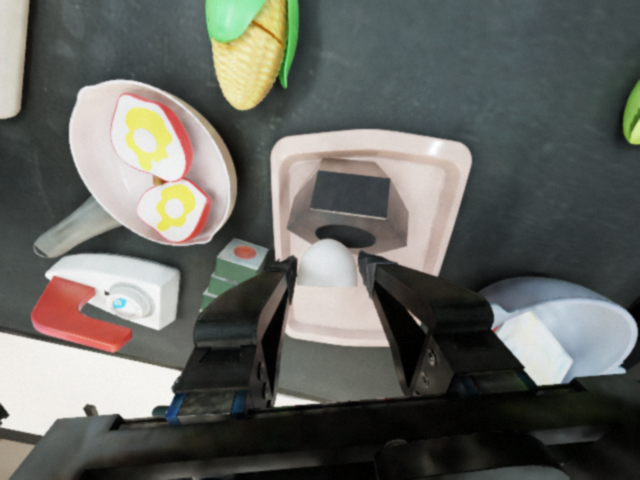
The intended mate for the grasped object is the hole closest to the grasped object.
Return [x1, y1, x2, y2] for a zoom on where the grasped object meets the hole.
[230, 160, 420, 350]
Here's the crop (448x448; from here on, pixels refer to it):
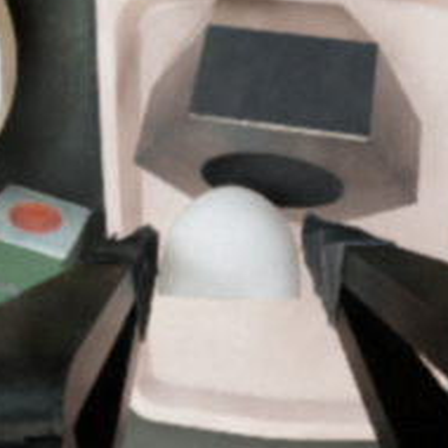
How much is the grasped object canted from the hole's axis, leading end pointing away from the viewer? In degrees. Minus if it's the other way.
-9
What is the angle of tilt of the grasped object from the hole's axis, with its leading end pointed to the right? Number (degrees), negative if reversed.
-8
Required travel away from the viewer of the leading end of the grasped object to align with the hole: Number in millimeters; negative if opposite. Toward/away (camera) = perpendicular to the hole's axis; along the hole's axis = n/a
3
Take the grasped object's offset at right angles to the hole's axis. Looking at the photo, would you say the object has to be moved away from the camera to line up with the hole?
Yes
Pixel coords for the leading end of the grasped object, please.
(231,186)
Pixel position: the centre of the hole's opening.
(270,183)
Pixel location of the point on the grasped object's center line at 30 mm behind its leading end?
(228,296)
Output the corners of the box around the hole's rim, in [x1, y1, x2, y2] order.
[200, 152, 344, 208]
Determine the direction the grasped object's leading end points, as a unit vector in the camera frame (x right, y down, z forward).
[0.03, -0.98, 0.18]
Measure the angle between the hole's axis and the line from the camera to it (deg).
69 degrees
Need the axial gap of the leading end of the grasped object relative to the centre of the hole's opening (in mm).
4 mm
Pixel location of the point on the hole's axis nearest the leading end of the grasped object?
(268,196)
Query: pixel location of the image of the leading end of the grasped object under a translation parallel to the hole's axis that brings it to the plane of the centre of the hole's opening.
(234,173)
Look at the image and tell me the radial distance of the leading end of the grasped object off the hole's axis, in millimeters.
11 mm
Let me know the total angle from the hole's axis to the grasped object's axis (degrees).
12 degrees
